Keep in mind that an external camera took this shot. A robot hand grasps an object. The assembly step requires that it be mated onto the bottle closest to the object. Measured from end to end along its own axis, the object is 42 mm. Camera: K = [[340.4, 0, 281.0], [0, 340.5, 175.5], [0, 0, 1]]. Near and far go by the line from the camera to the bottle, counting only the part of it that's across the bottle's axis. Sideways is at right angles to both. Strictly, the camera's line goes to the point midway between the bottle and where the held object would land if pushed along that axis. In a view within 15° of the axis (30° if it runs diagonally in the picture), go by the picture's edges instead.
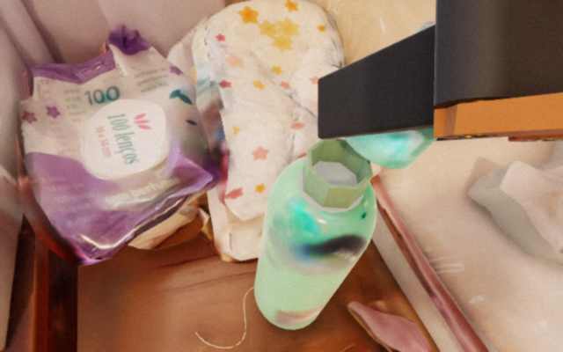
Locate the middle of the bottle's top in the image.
(339, 162)

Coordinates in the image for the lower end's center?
(376, 135)

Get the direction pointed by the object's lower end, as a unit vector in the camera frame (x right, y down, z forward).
[-0.35, 0.61, 0.71]

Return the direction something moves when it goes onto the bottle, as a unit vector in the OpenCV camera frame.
[-0.11, 0.60, 0.79]

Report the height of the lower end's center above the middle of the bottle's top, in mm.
14.6

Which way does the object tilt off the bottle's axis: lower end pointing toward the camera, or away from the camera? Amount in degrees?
9.1 degrees toward

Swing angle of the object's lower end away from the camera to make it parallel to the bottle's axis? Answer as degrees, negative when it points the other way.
+9.1

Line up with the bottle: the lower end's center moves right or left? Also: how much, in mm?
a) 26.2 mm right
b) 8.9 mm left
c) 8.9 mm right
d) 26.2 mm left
b

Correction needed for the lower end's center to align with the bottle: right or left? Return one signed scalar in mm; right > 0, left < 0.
-8.9

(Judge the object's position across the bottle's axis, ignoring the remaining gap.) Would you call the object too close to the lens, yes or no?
No

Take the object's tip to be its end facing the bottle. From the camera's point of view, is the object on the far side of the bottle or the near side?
The far side

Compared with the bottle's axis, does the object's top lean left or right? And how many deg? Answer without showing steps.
11.1 degrees right

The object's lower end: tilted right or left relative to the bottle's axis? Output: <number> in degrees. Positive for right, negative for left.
-11.1
